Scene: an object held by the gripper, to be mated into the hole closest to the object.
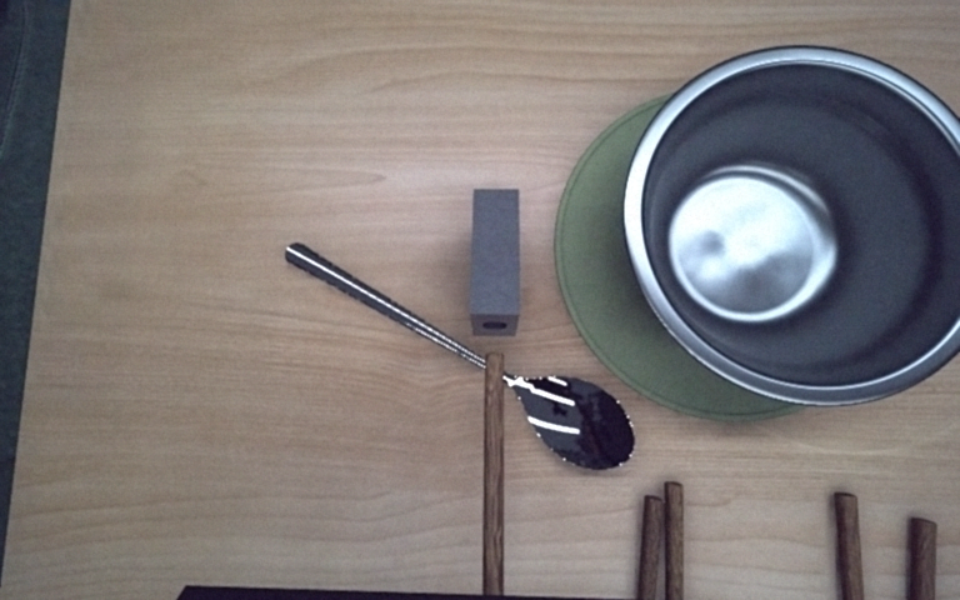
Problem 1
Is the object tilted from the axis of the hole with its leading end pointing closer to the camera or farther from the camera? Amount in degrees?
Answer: Farther, 6°

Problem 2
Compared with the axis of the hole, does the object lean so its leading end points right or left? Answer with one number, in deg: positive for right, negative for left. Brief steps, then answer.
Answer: Leading end at x=494, y=354
50 mm back along its center line: x=493, y=496
If it were straight, that would be at x=492, y=496
The difference has a component of 0.7 px right
At about 2.95 px/mm, that's 0.7 / 2.95 = 0.2 mm
Its tail end leans asin(0.2 / 50) = 0° that way
Final answer: 0

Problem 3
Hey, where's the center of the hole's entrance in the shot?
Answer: x=494, y=325

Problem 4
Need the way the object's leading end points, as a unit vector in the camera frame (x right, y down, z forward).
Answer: [0.02, -0.89, 0.45]

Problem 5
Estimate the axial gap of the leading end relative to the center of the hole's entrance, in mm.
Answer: 10.5 mm

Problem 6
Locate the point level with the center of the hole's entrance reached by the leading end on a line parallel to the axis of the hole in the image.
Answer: x=494, y=328

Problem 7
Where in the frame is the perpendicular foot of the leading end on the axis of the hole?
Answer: x=494, y=352
